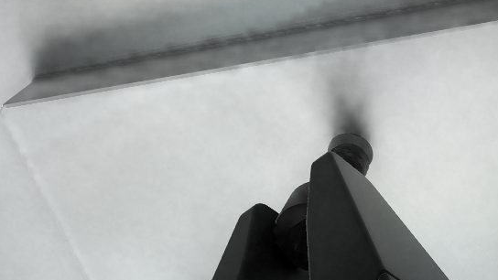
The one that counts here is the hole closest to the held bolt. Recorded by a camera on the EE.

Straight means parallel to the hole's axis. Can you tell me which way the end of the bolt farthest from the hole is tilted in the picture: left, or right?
Left
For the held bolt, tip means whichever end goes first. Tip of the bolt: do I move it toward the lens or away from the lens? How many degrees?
Toward the lens, 6°
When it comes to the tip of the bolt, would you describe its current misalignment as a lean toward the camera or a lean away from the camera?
Away
